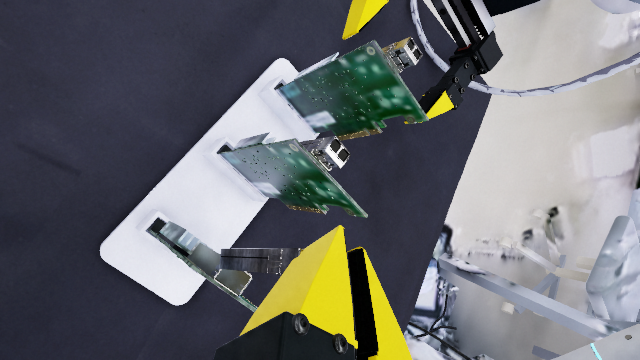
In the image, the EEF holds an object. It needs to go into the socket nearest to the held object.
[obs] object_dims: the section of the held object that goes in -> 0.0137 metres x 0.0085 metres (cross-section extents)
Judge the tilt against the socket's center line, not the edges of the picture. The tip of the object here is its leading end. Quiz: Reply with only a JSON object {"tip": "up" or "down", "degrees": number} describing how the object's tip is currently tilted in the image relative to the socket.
{"tip": "down", "degrees": 9}
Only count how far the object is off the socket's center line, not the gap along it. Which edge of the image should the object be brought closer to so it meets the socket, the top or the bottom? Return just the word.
bottom
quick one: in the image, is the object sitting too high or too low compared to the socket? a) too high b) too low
a
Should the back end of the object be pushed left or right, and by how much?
Left, 7°
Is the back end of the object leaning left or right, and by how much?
Right, 7°
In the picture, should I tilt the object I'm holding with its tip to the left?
No
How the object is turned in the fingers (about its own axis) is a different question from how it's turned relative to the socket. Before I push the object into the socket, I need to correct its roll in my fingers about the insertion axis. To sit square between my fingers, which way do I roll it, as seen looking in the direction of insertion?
Clockwise
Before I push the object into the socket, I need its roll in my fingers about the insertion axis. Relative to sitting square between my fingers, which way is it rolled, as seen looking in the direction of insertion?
Counterclockwise
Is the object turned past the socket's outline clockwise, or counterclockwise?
counterclockwise
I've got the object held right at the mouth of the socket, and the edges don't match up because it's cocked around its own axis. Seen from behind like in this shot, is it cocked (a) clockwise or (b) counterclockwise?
b
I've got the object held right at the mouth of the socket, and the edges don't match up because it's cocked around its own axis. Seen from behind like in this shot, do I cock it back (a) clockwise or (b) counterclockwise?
a
